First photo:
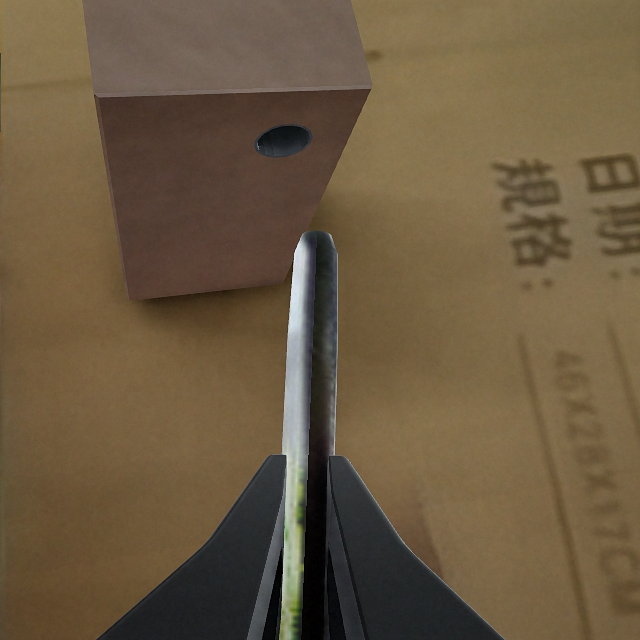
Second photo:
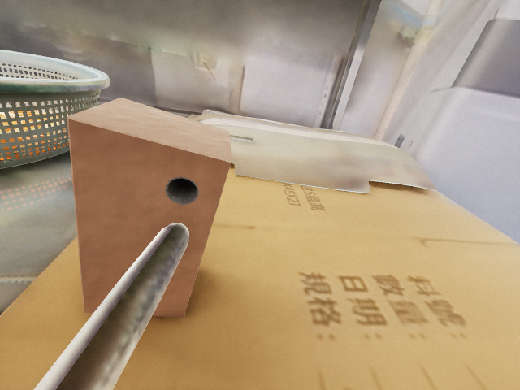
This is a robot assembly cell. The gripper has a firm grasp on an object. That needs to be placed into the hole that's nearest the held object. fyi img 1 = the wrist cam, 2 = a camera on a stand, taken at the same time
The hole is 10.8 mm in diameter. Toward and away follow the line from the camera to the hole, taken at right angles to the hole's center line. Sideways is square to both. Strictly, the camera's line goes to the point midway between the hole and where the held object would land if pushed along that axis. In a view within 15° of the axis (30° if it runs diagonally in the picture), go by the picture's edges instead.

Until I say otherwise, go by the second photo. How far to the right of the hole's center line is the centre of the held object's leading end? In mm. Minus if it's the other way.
2.6

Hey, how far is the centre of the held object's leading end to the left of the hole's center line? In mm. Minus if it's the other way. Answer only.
-2.6

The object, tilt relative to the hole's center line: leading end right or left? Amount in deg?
right, 13°

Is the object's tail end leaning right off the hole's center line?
no

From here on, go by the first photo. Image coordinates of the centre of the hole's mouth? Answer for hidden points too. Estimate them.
(283, 141)

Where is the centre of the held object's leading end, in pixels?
(316, 234)

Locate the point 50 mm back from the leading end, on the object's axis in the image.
(306, 501)

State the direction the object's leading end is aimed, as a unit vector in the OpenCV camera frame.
[0.03, -0.96, 0.29]

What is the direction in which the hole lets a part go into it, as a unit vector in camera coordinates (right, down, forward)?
[-0.20, -0.94, 0.27]

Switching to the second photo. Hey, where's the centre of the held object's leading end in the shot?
(179, 229)

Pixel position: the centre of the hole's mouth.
(182, 191)

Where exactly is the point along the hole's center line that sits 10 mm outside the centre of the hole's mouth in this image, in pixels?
(177, 206)

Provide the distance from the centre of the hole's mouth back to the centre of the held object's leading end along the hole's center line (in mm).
21.2 mm

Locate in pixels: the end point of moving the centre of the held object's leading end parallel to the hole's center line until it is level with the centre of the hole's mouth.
(189, 191)

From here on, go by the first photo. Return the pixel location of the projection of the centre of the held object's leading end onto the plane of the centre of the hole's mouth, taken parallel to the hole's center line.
(296, 139)

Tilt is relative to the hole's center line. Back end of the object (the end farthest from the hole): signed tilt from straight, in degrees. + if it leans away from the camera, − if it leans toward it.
-2°
